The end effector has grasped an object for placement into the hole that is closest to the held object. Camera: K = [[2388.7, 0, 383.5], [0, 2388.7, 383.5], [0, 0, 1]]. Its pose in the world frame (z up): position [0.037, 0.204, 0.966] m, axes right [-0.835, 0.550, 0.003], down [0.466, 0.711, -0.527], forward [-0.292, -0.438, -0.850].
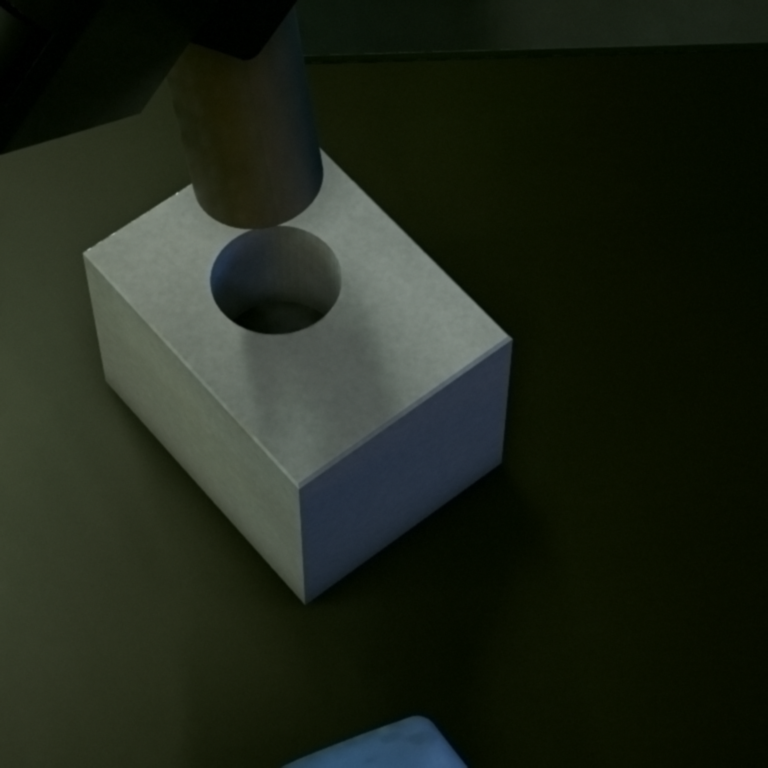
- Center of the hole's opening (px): [276, 279]
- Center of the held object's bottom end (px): [258, 179]
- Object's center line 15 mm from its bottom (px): [247, 125]
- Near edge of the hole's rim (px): [279, 334]
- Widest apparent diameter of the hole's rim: 132 px
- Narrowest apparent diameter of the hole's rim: 108 px
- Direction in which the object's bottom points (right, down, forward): [0.09, 0.58, 0.81]
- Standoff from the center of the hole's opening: 30 mm
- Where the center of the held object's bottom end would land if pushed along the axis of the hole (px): [264, 271]
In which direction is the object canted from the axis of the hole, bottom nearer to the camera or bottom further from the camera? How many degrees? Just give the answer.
Nearer, 4.0 degrees
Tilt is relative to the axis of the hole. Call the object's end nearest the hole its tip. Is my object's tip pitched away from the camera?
No.
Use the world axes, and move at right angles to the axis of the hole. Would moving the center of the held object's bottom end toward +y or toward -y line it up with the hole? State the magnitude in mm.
+y, 3 mm
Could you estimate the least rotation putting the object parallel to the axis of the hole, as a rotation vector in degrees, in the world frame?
[-6, -3, 0]
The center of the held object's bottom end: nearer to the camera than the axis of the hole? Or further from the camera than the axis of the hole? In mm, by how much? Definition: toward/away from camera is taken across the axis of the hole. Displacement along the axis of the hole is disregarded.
Further, 2 mm
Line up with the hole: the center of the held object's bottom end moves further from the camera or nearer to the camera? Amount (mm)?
Nearer, 2 mm
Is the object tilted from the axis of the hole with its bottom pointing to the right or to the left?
Right
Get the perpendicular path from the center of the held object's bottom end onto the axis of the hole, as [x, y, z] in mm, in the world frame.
[-0.9, 2.7, 0.0]
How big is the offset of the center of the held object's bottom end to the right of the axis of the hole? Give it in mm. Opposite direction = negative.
-2
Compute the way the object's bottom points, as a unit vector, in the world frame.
[-0.05, 0.10, -0.99]
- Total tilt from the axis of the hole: 6.6 degrees
